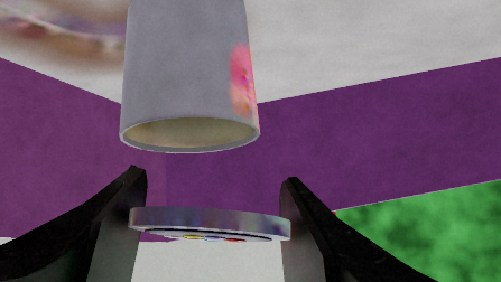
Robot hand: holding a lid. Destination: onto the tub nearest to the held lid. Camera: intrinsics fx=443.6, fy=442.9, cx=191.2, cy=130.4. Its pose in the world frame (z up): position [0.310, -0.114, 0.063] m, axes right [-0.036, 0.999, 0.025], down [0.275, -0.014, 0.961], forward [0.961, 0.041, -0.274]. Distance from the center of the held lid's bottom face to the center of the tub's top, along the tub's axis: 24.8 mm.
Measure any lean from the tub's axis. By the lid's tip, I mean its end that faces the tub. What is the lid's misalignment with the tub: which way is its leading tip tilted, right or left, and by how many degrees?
Right, 6 degrees
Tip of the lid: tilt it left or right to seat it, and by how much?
Left by 6°
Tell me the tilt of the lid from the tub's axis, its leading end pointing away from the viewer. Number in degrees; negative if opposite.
0
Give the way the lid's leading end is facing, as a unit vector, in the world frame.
[0.00, 0.10, -1.00]
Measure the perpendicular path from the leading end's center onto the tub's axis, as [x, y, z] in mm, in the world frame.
[0.2, -5.1, 0.0]
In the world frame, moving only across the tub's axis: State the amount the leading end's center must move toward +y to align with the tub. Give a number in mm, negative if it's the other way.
-5.1
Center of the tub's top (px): x=189, y=137
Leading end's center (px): x=208, y=217
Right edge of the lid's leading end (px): x=289, y=223
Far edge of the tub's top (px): x=190, y=148
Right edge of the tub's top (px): x=234, y=136
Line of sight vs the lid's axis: 85 degrees
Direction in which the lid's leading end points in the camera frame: [0.07, -0.96, 0.28]
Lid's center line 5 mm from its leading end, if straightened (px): x=209, y=234
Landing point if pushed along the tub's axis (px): x=206, y=137
